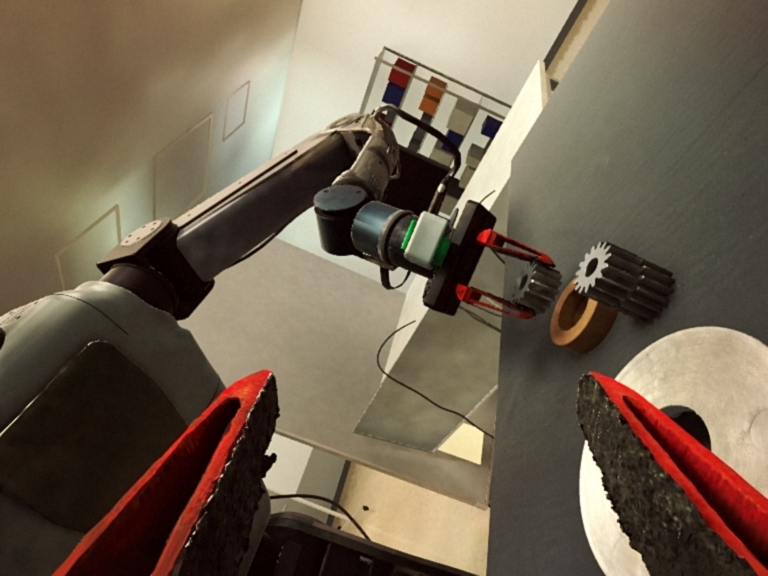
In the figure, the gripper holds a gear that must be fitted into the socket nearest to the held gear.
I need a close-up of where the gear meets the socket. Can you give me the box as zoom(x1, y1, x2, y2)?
zoom(520, 250, 630, 360)
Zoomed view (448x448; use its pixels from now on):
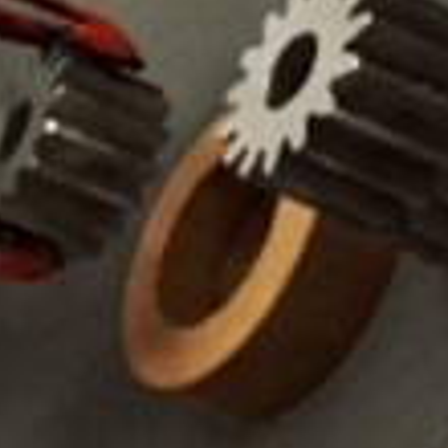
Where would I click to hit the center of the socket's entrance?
(215, 235)
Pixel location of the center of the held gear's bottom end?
(117, 175)
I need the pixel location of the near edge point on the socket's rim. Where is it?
(260, 255)
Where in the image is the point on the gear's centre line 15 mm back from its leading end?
(56, 149)
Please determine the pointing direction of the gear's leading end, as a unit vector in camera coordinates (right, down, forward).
[0.92, 0.38, 0.05]
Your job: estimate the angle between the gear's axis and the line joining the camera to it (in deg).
69
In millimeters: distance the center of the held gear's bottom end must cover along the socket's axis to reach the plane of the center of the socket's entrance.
24.4 mm
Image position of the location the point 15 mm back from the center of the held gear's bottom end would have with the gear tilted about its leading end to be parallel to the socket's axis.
(56, 148)
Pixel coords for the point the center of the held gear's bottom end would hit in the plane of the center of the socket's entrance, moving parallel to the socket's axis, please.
(216, 219)
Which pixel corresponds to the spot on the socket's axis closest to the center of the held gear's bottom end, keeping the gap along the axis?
(116, 191)
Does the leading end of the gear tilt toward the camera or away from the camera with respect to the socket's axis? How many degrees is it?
1° toward
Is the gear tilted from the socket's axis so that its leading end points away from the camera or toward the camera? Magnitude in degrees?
1° toward
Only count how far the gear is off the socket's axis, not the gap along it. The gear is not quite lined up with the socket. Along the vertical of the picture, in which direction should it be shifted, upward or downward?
Downward
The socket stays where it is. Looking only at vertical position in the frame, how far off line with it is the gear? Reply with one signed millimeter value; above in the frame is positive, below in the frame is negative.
+3.3 mm
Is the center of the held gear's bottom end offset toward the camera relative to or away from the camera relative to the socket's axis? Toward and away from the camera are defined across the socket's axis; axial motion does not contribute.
Away
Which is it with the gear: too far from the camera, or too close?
Too far from the camera, 3.4 mm.
